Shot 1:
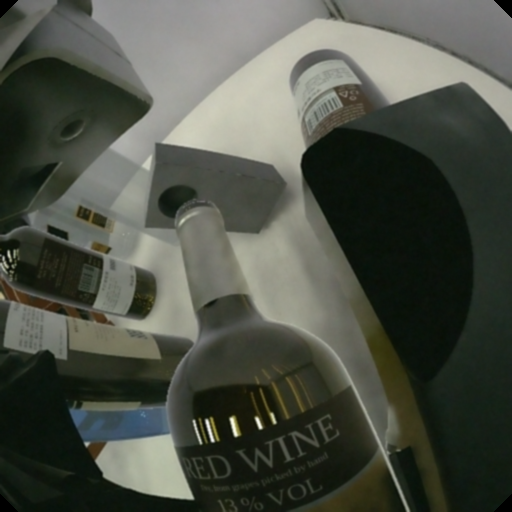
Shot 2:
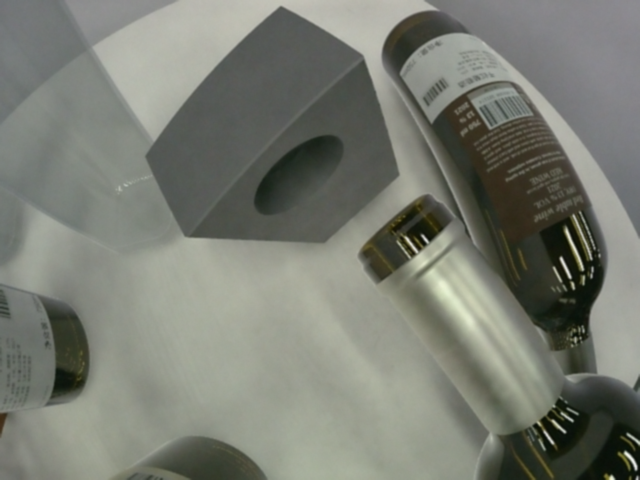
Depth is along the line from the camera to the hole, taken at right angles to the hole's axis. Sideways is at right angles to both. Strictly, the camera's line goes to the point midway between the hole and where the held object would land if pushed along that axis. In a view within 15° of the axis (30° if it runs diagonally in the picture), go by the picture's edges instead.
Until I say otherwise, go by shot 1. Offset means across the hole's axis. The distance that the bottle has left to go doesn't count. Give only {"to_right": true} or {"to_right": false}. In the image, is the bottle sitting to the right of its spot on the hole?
{"to_right": true}

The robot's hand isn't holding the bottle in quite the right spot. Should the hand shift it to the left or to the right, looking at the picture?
It should shift it to the left.

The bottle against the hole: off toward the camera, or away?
toward the camera

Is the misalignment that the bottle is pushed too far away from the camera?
No
